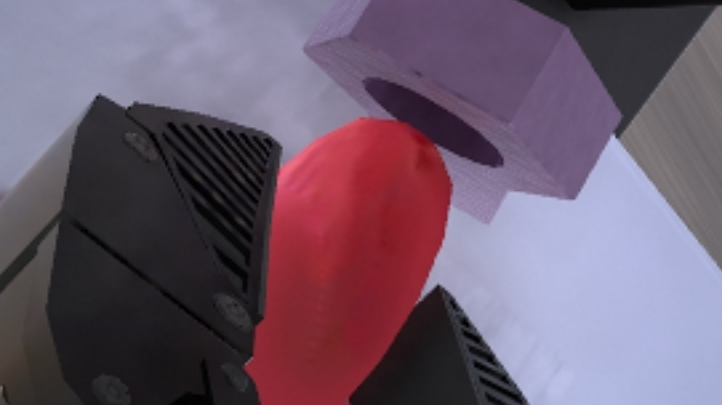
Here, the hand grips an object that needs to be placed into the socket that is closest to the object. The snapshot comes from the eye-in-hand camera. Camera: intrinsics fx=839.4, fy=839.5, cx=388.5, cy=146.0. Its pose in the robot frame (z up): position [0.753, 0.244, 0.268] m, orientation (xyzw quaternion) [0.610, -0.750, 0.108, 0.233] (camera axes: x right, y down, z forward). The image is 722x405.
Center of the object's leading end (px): (418, 136)
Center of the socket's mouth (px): (432, 123)
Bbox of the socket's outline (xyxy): [363, 76, 503, 167]
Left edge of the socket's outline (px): (362, 81)
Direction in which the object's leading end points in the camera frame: [0.59, -0.78, 0.22]
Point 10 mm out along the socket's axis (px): (408, 163)
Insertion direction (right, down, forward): [0.52, -0.84, 0.17]
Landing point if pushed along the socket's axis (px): (433, 112)
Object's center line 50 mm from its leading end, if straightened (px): (284, 357)
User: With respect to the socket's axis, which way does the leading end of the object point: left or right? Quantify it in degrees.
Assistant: Right, 6°
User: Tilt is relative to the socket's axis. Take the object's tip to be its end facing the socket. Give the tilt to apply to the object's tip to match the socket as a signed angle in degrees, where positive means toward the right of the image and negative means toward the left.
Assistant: -6°
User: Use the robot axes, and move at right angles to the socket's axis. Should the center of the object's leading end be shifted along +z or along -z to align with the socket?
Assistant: -z
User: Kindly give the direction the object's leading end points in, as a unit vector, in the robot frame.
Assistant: [0.61, -0.79, 0.00]
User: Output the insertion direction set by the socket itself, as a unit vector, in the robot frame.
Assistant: [0.70, -0.72, 0.00]
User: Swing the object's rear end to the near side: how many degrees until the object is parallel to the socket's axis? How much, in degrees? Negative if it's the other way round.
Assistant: -3
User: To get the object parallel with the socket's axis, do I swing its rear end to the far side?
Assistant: Yes
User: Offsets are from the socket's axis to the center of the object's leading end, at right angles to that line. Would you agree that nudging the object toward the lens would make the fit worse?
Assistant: Yes
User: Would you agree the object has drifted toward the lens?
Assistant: Yes
